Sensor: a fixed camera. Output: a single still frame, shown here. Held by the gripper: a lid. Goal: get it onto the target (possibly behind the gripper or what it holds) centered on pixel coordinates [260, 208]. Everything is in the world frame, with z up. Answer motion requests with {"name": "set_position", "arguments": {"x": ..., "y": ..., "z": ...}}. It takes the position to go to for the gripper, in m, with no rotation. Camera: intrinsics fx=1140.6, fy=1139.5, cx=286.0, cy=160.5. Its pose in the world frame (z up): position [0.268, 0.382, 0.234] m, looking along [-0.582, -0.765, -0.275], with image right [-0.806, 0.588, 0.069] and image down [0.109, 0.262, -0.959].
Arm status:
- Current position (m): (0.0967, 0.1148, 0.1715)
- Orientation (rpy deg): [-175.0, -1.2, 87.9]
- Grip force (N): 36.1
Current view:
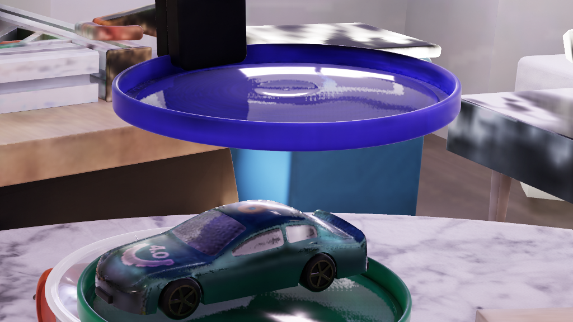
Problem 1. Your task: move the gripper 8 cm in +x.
{"name": "set_position", "arguments": {"x": 0.1767, "y": 0.1148, "z": 0.1715}}
